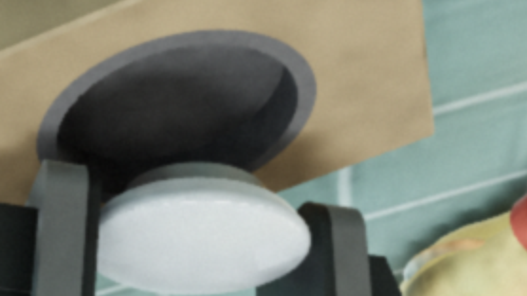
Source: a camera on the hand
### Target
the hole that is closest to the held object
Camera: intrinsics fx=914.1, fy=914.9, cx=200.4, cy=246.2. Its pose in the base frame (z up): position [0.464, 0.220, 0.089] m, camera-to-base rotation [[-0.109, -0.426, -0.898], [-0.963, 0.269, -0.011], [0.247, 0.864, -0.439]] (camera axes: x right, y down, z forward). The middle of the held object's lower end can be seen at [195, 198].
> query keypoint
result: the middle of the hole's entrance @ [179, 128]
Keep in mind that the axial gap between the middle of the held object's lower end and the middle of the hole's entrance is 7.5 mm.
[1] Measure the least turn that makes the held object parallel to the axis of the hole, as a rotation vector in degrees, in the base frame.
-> [13, 0, 0]
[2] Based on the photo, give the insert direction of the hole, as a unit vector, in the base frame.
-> [0.00, 0.00, -1.00]
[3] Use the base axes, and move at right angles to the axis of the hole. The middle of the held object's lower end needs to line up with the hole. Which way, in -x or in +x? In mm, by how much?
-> +x, 5.8 mm
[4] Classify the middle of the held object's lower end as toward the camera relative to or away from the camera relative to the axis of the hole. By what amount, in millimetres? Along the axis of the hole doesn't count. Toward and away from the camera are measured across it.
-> Away, 5.8 mm
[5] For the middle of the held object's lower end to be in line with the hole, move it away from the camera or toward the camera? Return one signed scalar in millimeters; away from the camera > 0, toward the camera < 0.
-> -5.8
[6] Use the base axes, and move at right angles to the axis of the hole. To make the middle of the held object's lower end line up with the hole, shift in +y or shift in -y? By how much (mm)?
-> -y, 0.5 mm
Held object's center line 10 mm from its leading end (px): [196, 267]
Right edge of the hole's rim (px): [298, 93]
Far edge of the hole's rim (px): [196, 187]
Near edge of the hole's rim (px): [157, 52]
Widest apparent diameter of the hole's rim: 249 px
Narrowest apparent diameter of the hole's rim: 139 px
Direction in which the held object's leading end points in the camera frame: [-0.02, -0.91, 0.42]
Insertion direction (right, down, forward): [-0.25, -0.86, 0.44]
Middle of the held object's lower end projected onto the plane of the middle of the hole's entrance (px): [181, 152]
